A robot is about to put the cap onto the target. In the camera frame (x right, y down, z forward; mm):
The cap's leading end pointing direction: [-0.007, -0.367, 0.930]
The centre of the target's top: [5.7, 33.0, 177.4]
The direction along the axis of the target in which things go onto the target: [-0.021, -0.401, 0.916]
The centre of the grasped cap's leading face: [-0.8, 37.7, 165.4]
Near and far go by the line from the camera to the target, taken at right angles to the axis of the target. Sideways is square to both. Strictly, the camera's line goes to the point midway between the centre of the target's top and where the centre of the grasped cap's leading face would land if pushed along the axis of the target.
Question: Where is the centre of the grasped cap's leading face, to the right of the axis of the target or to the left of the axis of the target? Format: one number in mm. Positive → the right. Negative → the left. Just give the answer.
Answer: -6.8

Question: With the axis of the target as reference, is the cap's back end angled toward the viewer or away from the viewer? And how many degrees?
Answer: Toward, 2°

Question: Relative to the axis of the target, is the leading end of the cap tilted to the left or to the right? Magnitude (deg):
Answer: Right, 1°

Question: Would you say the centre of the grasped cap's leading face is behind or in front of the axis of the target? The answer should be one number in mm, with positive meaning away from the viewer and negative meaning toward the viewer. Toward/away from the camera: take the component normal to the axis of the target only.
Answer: -0.9
